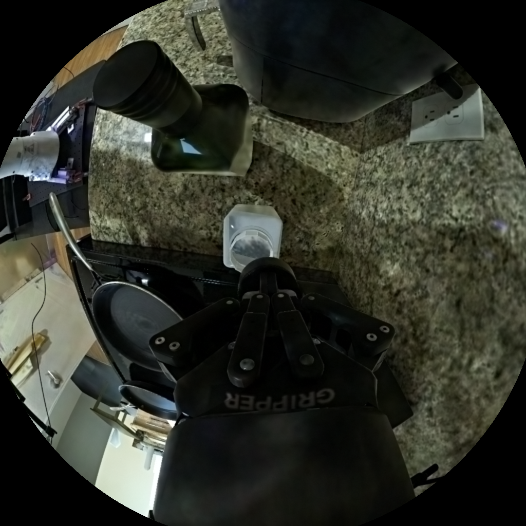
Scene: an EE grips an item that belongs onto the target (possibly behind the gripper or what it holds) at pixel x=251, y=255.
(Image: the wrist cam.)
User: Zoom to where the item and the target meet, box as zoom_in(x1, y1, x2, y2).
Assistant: zoom_in(190, 190, 320, 320)
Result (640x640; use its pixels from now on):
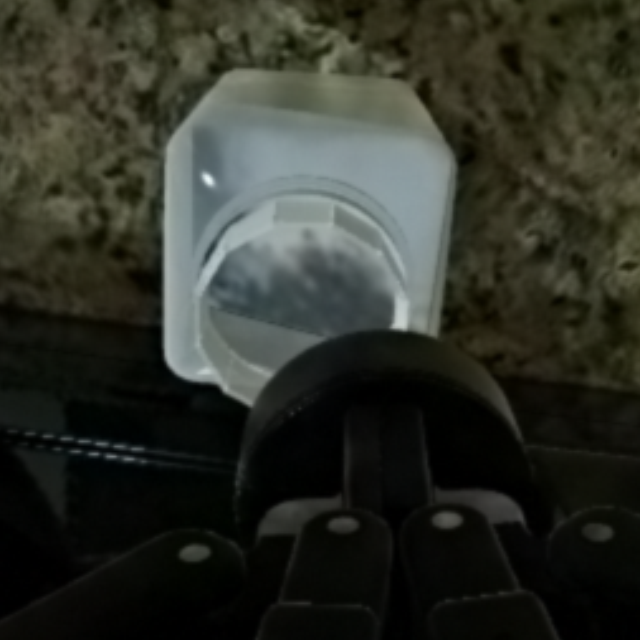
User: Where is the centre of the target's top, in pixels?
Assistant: [300, 324]
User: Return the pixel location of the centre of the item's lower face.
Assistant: [379, 454]
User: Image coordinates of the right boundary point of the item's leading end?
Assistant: [515, 448]
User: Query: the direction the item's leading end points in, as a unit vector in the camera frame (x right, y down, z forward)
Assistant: [-0.05, -0.42, 0.91]
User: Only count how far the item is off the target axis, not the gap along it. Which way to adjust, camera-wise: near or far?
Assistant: Near.
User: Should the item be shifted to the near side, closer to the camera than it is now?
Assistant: Yes
